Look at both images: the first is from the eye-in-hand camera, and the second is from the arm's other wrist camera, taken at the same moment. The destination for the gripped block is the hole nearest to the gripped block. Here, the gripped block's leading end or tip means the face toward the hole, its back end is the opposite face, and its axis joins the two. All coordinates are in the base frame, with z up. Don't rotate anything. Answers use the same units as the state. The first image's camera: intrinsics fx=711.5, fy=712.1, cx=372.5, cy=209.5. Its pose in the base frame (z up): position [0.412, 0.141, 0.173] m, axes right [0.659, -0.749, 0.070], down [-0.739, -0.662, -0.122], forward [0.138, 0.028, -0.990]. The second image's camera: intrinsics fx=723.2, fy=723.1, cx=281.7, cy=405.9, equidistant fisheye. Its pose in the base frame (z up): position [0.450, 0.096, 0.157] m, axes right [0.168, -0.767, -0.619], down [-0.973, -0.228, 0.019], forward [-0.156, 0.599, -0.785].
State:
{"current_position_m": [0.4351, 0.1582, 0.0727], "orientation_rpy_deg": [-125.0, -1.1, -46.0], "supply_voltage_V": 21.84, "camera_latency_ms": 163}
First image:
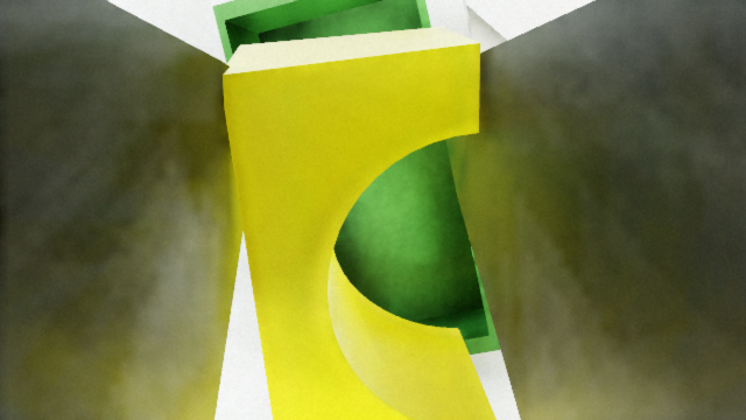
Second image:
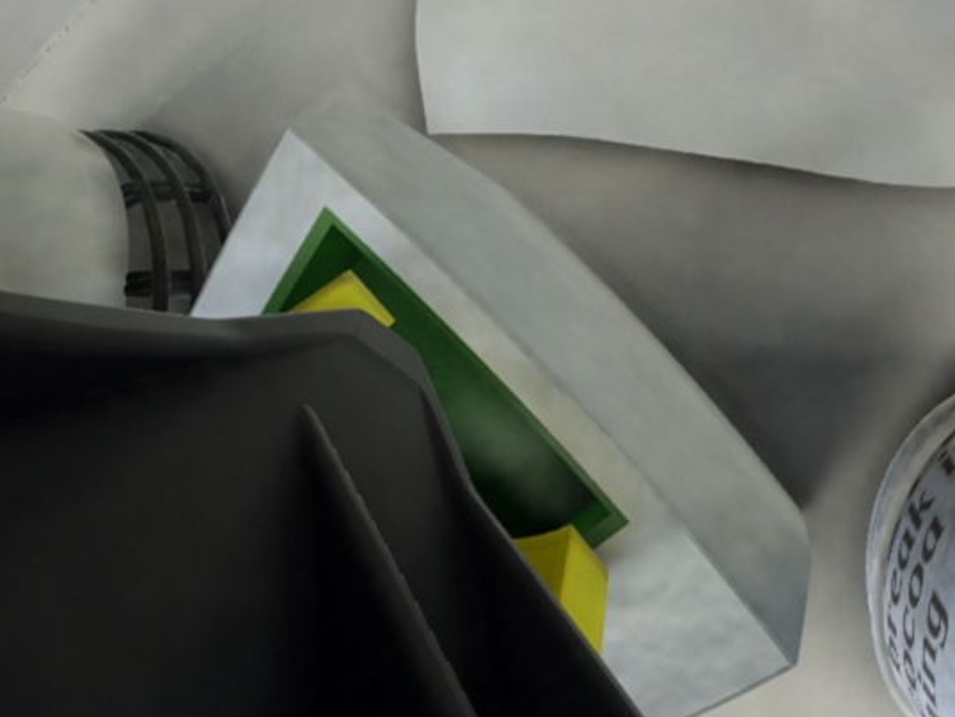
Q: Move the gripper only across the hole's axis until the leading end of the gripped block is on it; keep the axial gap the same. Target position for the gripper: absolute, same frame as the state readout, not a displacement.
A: [0.4390, 0.1643, 0.0740]
